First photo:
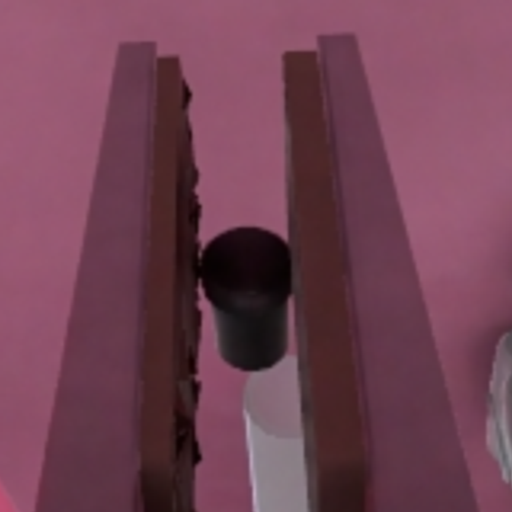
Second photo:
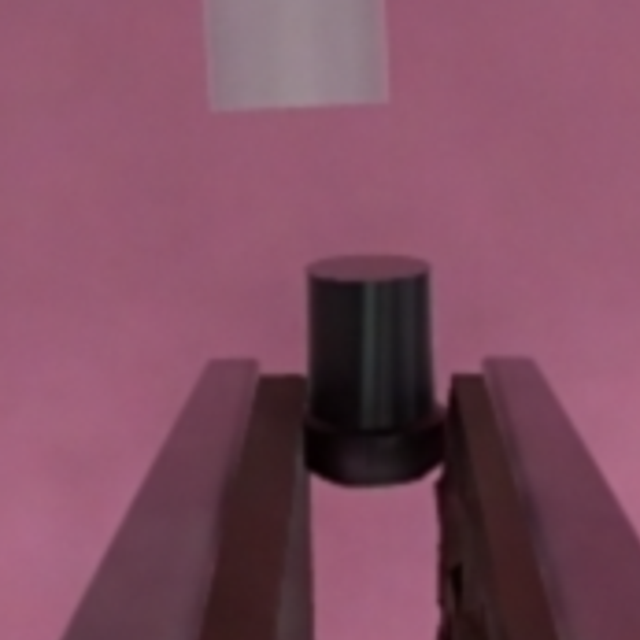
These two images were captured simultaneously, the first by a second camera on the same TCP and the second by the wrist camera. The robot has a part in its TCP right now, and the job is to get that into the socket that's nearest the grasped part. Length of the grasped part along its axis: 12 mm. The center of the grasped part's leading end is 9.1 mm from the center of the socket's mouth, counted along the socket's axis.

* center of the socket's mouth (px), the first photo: [291, 396]
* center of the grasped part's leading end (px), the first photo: [252, 341]
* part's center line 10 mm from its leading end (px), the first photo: [247, 269]
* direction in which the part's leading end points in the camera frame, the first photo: [0.09, 0.81, 0.57]
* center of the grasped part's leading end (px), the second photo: [367, 266]
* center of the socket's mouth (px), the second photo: [298, 105]
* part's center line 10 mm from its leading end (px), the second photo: [372, 435]
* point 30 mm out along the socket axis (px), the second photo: [325, 614]
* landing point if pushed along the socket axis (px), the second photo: [360, 103]
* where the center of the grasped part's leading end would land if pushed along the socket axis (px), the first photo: [258, 396]

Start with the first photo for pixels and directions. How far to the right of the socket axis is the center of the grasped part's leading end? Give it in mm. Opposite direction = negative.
-3.3

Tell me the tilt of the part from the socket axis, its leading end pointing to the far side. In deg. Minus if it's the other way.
-4

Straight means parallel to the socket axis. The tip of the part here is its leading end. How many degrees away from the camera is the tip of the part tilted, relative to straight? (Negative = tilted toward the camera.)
-4°

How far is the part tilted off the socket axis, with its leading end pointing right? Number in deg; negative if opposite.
-1

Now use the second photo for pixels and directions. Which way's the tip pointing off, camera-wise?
Toward the camera.
